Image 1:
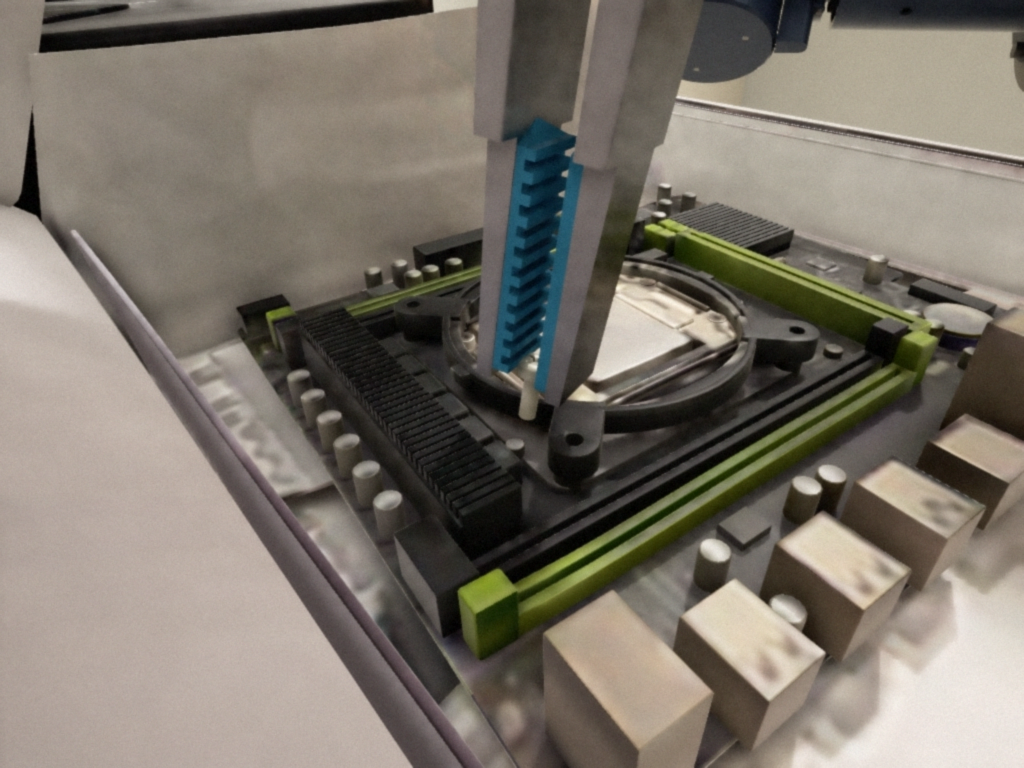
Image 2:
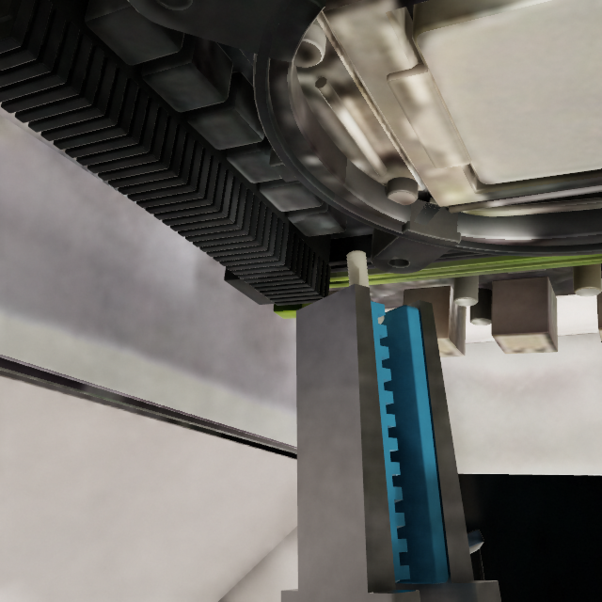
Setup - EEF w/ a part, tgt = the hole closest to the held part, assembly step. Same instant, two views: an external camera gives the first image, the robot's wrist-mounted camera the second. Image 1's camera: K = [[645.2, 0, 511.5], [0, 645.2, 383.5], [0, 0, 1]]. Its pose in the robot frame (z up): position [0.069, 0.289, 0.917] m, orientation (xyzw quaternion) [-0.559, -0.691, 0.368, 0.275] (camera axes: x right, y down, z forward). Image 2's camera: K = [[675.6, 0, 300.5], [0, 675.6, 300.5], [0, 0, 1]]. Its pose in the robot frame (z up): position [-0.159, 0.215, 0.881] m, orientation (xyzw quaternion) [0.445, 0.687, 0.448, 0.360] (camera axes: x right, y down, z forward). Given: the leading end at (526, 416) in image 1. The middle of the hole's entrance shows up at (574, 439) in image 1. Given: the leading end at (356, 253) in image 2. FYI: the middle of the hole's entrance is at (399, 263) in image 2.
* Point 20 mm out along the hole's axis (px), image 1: (576, 364)
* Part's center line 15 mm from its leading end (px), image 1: (536, 361)
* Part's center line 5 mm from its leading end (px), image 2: (358, 276)
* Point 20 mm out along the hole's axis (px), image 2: (394, 354)
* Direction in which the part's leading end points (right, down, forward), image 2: [-0.06, -0.94, 0.35]
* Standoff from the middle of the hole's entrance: 1.9 mm
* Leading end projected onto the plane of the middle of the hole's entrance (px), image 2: (356, 244)
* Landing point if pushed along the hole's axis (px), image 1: (526, 422)
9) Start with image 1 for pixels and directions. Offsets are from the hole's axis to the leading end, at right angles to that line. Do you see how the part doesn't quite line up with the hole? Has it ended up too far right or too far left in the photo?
It's ended up too far left.
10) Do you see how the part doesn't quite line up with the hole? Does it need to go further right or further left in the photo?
It needs to go further right.
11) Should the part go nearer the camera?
Yes
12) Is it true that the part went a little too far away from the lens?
Yes
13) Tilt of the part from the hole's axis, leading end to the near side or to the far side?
Near side
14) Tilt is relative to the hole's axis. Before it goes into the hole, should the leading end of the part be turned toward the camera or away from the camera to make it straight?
away
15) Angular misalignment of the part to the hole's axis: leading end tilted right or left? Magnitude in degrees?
Left, 8.6 degrees
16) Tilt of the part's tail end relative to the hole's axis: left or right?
Right
